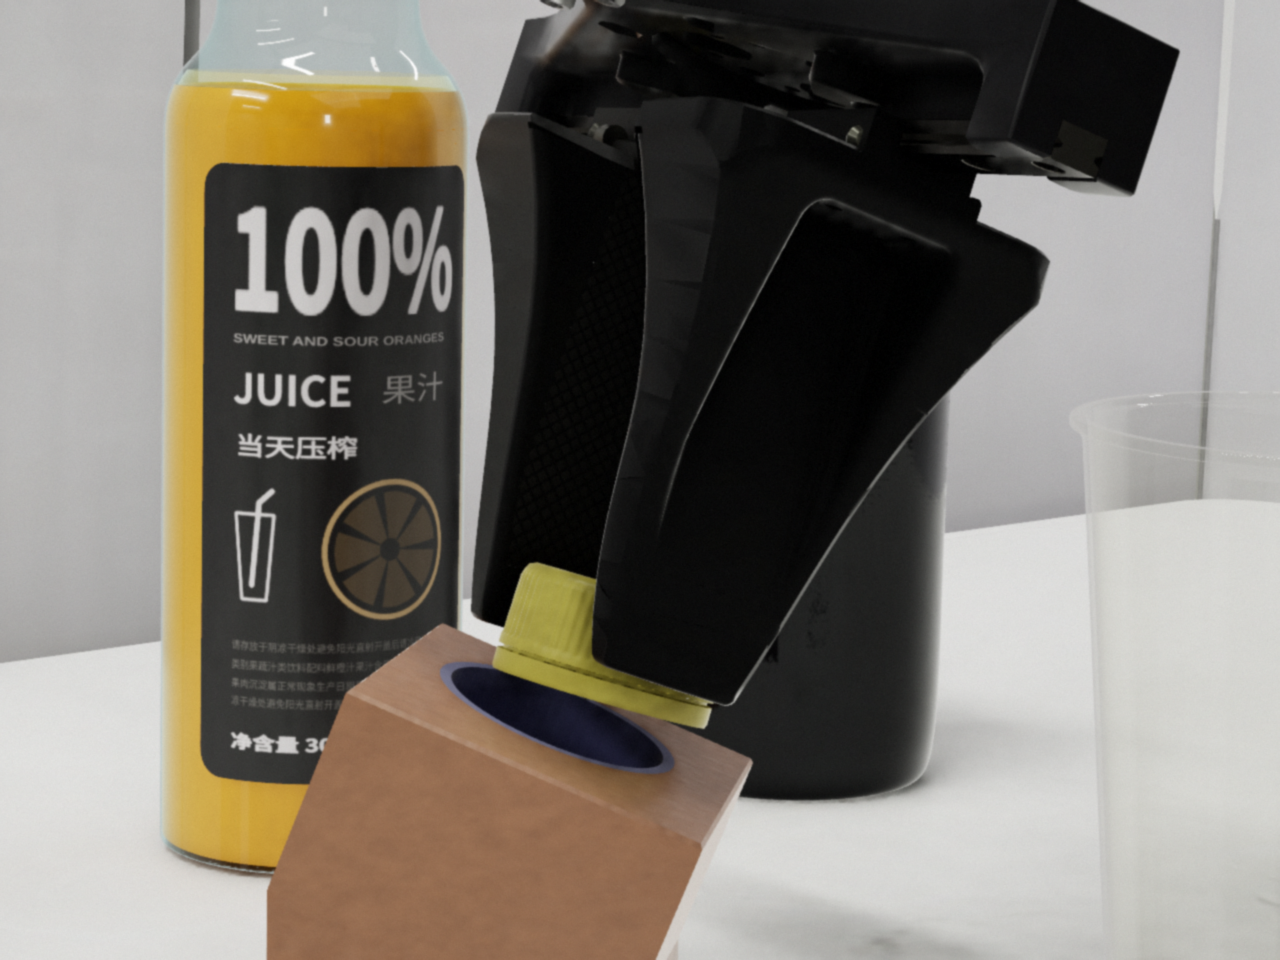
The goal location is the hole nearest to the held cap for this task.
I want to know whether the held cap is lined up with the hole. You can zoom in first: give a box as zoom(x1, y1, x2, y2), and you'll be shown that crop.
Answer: zoom(320, 440, 840, 960)
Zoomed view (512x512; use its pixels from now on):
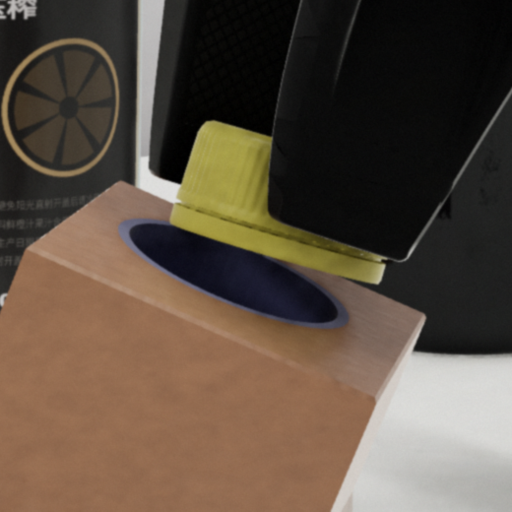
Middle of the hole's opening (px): [233, 272]
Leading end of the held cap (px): [274, 253]
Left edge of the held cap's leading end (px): [168, 222]
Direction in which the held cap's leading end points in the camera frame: [-0.28, 0.96, -0.03]
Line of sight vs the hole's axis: 76°
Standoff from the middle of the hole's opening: 5 mm
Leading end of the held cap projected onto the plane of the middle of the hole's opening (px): [260, 285]

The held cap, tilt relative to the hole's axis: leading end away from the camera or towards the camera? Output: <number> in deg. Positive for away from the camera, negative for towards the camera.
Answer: -11

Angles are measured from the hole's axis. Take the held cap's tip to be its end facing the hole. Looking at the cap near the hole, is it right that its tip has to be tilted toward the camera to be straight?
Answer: No

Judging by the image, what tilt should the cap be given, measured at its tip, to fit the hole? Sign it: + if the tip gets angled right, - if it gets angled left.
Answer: -6°

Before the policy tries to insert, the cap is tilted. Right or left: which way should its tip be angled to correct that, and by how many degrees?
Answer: Left, 6 degrees

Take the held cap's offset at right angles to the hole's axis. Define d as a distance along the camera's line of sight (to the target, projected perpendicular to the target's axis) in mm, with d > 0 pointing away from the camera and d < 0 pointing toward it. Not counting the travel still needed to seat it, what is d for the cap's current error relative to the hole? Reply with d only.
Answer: -1

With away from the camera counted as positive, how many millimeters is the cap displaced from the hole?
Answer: -1 mm
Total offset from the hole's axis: 4 mm
